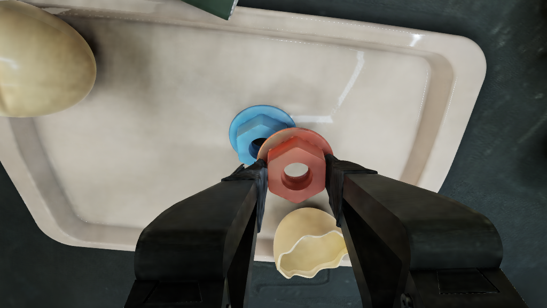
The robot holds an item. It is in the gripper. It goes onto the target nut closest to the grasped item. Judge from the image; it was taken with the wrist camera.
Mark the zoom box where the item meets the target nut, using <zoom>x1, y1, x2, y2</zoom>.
<zoom>190, 60, 420, 290</zoom>
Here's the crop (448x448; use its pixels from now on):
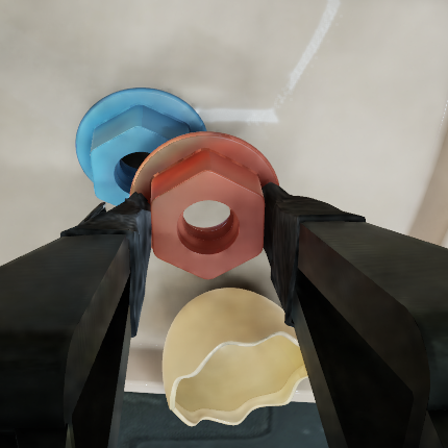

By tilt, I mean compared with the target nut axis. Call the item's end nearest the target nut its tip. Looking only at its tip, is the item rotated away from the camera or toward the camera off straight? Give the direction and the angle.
Away from the camera, 10°

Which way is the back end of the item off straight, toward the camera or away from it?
Toward the camera, by 10°.
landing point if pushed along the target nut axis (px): (202, 173)
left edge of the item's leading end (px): (129, 200)
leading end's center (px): (204, 199)
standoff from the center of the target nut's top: 10.3 mm
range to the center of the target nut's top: 16.2 cm
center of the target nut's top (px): (140, 174)

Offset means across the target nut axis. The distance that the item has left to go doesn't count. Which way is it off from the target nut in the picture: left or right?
Right
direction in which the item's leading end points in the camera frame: [0.00, -0.43, 0.90]
